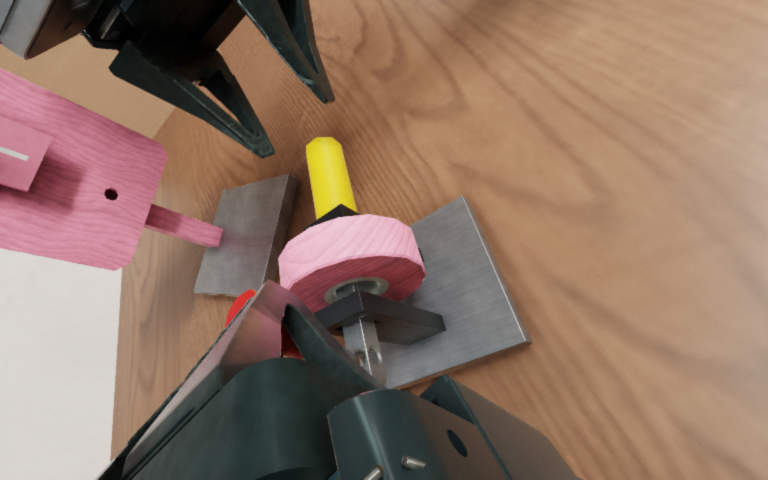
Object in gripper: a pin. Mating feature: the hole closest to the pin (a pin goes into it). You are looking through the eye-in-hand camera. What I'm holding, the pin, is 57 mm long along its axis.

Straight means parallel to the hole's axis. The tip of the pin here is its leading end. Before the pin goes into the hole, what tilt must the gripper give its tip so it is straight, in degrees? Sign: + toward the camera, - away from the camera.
-4°
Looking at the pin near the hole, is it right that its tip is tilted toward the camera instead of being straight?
Yes
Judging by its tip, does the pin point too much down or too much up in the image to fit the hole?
down
